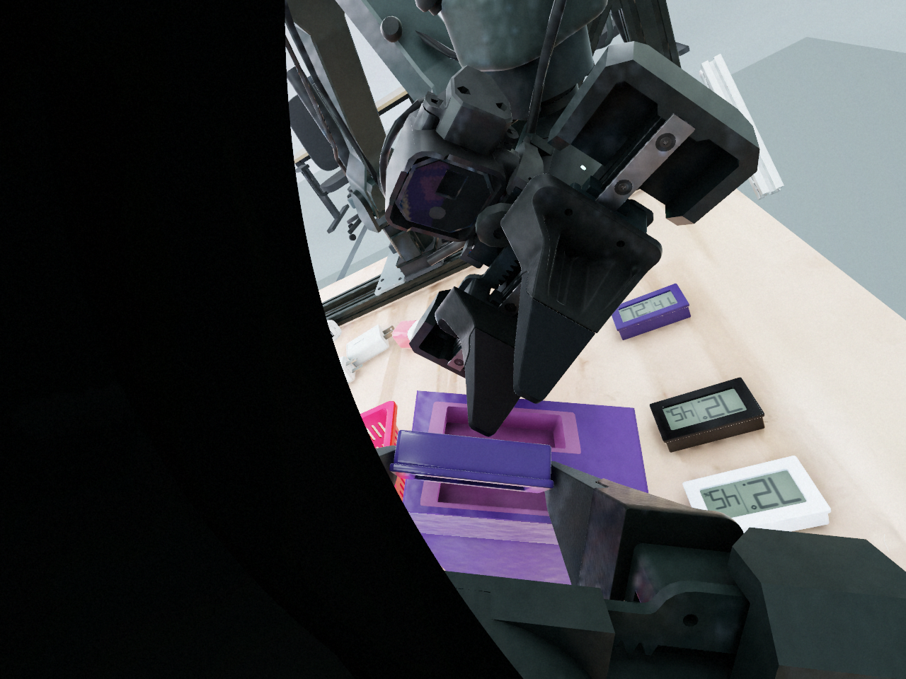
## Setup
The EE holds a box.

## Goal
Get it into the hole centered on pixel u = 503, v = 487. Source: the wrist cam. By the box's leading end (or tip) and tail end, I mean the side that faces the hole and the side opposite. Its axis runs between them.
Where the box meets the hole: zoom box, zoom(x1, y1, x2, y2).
zoom(210, 240, 610, 640)
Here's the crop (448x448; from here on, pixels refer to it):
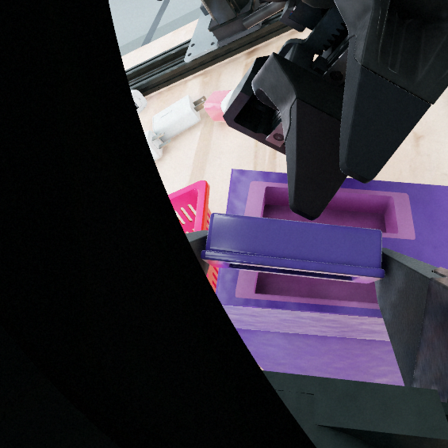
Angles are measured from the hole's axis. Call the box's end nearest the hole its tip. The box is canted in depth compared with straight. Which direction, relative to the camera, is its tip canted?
Away from the camera
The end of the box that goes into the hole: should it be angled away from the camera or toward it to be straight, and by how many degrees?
Toward the camera, 13.6°
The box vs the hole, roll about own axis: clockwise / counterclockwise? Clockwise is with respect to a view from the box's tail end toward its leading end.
Clockwise
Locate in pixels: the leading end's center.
[291, 254]
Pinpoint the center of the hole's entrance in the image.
[328, 277]
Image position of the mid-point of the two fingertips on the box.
[293, 245]
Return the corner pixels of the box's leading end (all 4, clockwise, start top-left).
[217, 226], [369, 242], [367, 283], [212, 267]
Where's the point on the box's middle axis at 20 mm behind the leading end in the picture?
[292, 248]
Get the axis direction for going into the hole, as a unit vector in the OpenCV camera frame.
[-0.04, 0.57, 0.82]
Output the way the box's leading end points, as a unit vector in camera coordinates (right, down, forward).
[0.01, 0.36, 0.93]
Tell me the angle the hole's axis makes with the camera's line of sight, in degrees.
18.6
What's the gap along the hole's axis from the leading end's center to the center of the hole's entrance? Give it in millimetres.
24.2 mm
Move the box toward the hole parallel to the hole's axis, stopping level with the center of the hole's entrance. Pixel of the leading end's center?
[287, 274]
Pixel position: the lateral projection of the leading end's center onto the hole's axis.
[336, 257]
